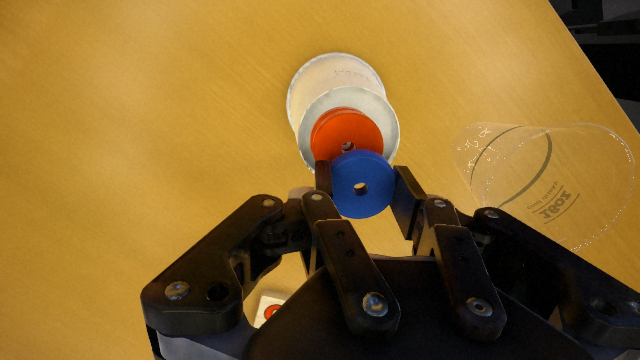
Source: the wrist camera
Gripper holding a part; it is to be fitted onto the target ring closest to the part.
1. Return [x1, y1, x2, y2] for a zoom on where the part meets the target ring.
[280, 70, 460, 250]
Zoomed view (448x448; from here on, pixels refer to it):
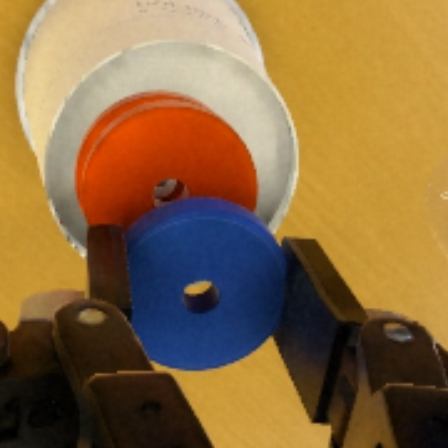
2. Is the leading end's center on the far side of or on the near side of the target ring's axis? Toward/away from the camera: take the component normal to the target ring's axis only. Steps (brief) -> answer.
Leading end at [194, 275], target ring at [170, 196]
Gap along the axis ≈ 3.1 mm
Pushed straight on, it lands at [192, 270]
Its miss has a component of 76.4 px to the far side
Scale that way ≈ 4.37 px/mm
Offset = 76.4 / 4.37 = 17.5 mm
Answer: far side
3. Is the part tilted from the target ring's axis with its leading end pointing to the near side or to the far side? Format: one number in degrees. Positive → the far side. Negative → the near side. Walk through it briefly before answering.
If it were straight, the part would be seen about 24° from end-on
It's seen about 28° from end-on
Its back end leans 28 - 24 = 4° to the far side, so its leading end points to the near side
Answer: -4
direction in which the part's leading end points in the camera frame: [-0.03, -0.45, 0.89]
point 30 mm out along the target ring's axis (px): [187, 246]
